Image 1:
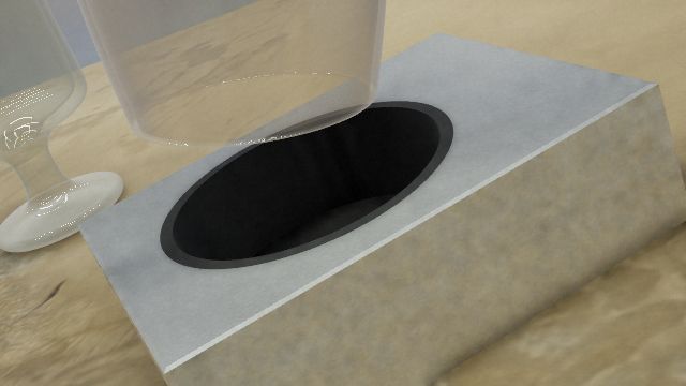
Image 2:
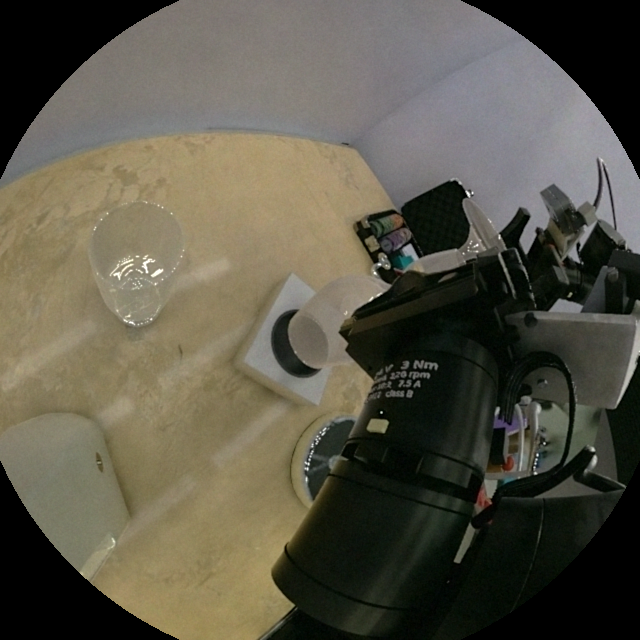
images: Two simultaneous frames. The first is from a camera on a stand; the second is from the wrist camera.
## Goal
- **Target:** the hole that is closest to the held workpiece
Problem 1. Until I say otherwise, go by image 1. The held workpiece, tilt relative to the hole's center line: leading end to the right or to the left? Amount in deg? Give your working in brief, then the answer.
Leading end at (255, 107)
20 mm back along its center line: (242, 29)
If it were straight, that would be at (222, 35)
The difference has a component of 20.7 px to the right
At about 4.12 px/mm, that's 20.7 / 4.12 = 5.0 mm
Its tail end leans asin(5.0 / 20) = 14° that way, so its leading end points to the left
So: left, 14°
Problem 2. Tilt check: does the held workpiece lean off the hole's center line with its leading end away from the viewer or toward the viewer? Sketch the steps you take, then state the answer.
If it were straight, the held workpiece would be seen about 72° from end-on
It's seen about 75° from end-on
Its tail end leans 75 - 72 = 3° away from the viewer, so its leading end points toward the viewer
So: toward
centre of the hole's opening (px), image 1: (303, 176)
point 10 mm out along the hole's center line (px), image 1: (289, 143)
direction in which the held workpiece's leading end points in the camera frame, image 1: [0.12, 0.93, 0.35]
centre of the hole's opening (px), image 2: (301, 343)
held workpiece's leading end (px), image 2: (310, 340)
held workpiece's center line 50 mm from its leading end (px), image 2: (347, 320)
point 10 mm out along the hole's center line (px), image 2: (307, 341)
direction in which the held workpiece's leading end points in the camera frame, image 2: [-0.71, 0.43, 0.56]
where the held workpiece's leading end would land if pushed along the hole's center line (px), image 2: (299, 344)
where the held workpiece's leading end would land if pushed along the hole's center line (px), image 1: (287, 181)
